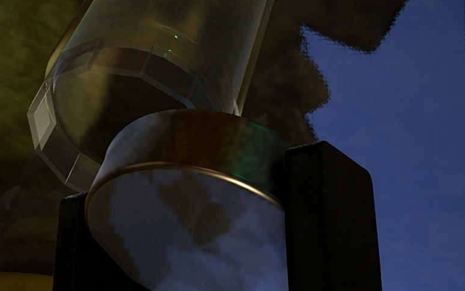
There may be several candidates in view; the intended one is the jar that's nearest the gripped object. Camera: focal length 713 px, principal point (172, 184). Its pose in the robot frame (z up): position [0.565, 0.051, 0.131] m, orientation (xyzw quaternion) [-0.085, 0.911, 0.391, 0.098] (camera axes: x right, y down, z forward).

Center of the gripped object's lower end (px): (216, 195)
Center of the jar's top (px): (120, 146)
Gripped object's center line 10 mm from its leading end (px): (202, 236)
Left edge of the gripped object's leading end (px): (104, 151)
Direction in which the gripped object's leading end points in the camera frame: [0.30, -0.75, 0.60]
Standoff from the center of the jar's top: 5.7 mm
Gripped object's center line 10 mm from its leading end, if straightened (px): (205, 234)
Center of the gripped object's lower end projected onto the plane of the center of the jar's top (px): (222, 174)
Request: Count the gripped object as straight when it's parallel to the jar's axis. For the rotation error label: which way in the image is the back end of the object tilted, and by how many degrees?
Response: Left, 2°
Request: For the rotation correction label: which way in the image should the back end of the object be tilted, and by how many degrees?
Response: Right, 2°
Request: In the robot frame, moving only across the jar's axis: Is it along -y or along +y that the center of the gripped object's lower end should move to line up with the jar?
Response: -y
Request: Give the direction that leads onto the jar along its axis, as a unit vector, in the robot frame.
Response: [0.00, 0.00, -1.00]
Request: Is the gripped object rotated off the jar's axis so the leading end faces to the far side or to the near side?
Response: Near side
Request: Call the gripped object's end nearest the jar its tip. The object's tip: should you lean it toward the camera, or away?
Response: away
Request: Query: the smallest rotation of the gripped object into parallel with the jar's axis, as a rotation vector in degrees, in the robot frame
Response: [5, -3, 0]
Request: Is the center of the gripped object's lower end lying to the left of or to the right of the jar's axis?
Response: Right
